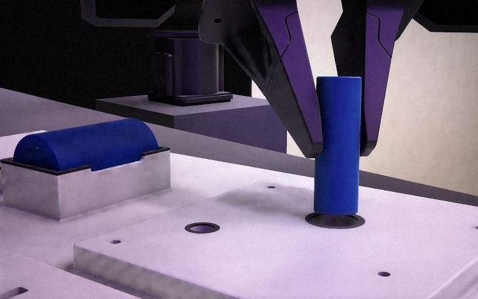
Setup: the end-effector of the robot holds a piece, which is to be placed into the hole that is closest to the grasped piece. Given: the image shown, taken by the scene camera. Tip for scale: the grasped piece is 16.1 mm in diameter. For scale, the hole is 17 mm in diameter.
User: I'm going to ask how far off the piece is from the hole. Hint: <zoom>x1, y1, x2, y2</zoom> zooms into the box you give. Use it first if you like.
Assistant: <zoom>260, 50, 470, 260</zoom>
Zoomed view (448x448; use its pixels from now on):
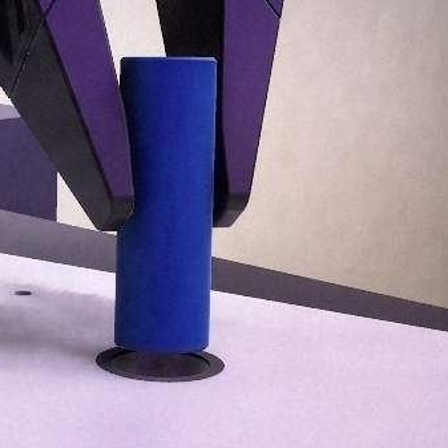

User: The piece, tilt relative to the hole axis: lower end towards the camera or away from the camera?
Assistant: towards

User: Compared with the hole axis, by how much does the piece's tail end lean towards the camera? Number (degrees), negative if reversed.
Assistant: -6

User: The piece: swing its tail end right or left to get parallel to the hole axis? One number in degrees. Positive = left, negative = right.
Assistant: -1
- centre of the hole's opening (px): (159, 362)
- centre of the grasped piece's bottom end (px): (161, 345)
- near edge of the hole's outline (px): (159, 377)
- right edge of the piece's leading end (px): (209, 347)
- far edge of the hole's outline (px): (160, 347)
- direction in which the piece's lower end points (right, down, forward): [-0.01, 1.00, 0.09]
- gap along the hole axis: 3.1 mm
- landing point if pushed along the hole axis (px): (160, 362)
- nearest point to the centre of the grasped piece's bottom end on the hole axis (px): (160, 344)
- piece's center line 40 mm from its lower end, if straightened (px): (169, 113)
